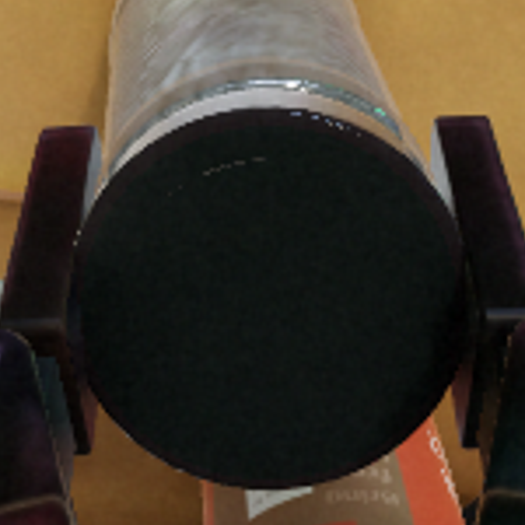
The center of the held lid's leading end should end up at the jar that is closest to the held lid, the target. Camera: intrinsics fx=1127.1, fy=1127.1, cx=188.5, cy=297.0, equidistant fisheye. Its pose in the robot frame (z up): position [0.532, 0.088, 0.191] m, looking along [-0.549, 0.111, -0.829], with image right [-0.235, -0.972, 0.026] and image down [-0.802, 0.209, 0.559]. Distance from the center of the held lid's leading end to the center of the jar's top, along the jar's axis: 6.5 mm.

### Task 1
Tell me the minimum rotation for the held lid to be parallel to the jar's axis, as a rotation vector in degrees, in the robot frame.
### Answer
[2, -16, 0]
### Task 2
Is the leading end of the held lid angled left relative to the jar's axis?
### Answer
no
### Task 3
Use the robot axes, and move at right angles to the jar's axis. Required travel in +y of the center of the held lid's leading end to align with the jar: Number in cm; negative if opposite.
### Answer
-0.05
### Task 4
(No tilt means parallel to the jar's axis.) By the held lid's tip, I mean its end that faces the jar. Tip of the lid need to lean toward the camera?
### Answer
Yes
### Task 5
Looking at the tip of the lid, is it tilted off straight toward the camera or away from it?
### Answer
Away
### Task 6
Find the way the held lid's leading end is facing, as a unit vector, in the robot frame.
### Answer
[-0.27, -0.03, -0.96]
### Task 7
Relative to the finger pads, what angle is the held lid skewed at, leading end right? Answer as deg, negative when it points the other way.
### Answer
0
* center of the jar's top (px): (268, 247)
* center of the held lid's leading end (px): (269, 275)
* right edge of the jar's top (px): (443, 219)
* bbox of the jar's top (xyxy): [91, 84, 443, 385]
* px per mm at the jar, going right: 8.1
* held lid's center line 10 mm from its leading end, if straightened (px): (277, 324)
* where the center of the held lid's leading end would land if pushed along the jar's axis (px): (264, 247)
